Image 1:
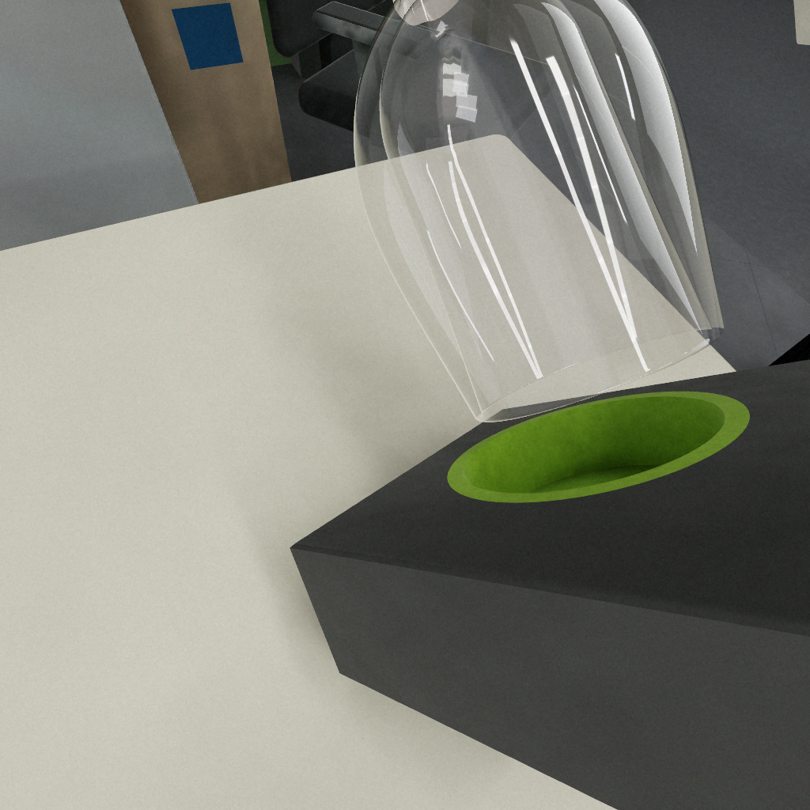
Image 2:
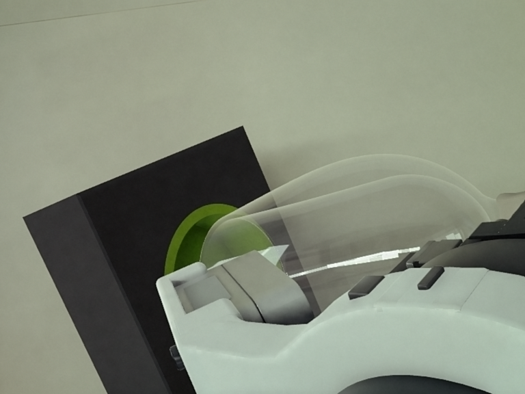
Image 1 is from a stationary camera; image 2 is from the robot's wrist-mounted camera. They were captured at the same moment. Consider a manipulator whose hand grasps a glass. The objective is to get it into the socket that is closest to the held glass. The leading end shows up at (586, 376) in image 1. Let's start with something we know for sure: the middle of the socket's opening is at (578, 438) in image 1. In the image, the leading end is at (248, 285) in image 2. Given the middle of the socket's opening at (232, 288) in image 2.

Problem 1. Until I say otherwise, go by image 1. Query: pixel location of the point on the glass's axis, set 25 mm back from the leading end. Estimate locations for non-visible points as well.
(548, 280)
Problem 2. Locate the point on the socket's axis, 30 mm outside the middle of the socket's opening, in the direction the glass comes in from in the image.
(546, 329)
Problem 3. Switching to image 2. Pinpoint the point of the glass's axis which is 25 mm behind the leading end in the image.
(301, 272)
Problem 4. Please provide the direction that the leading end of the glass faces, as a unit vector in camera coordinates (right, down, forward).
[-0.80, 0.27, 0.54]
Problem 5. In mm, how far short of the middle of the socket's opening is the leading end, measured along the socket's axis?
16.4 mm
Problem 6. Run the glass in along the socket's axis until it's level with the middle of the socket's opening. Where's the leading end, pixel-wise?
(218, 291)
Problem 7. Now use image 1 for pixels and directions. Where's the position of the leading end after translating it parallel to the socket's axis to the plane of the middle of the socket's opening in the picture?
(605, 438)
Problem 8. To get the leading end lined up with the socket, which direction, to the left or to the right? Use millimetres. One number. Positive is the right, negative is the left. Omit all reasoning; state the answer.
-6.0
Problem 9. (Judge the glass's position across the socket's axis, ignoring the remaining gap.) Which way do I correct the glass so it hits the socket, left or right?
left
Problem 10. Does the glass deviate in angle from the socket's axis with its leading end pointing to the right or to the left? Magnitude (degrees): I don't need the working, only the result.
Right, 5°
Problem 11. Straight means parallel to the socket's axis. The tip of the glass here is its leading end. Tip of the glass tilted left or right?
Right
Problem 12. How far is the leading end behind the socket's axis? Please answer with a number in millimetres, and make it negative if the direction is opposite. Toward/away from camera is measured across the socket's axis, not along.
-5.5
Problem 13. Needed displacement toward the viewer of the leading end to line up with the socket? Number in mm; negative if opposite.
-5.5
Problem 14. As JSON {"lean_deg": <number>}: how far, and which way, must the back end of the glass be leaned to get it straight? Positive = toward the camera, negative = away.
{"lean_deg": 2}
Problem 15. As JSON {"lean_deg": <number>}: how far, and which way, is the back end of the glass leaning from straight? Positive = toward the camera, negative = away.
{"lean_deg": -2}
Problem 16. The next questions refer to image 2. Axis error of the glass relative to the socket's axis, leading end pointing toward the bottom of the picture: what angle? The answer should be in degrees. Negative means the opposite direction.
2
